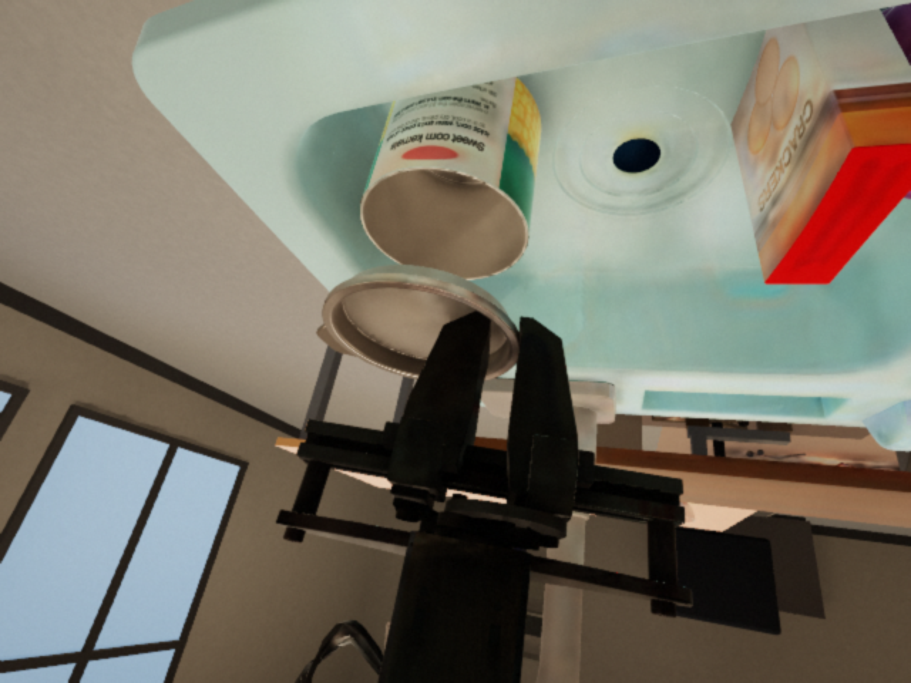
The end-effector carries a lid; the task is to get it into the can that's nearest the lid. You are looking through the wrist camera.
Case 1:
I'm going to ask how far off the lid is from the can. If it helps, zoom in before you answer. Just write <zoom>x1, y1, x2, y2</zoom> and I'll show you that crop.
<zoom>240, 110, 550, 420</zoom>
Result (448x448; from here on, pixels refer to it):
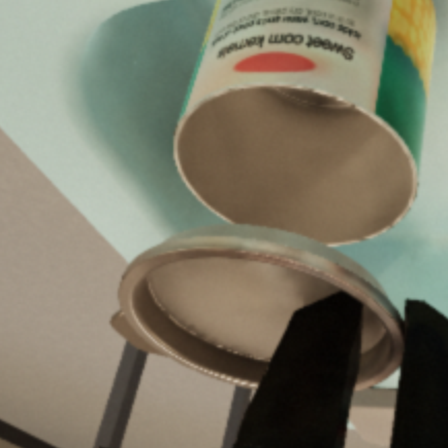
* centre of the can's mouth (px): (294, 178)
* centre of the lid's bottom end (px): (269, 300)
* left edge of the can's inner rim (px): (176, 150)
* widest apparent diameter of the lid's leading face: 250 px
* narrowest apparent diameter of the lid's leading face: 126 px
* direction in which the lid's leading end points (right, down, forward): [0.17, -0.86, 0.47]
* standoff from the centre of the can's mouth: 35 mm
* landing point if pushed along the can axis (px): (295, 177)
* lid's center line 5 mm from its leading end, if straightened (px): (265, 320)
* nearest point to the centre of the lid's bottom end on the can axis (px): (267, 301)

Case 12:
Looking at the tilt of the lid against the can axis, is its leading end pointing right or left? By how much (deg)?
1 degree right

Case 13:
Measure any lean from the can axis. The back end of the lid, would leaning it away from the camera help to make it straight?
Yes

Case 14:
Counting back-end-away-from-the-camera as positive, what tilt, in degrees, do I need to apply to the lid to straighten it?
3 degrees
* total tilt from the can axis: 3 degrees
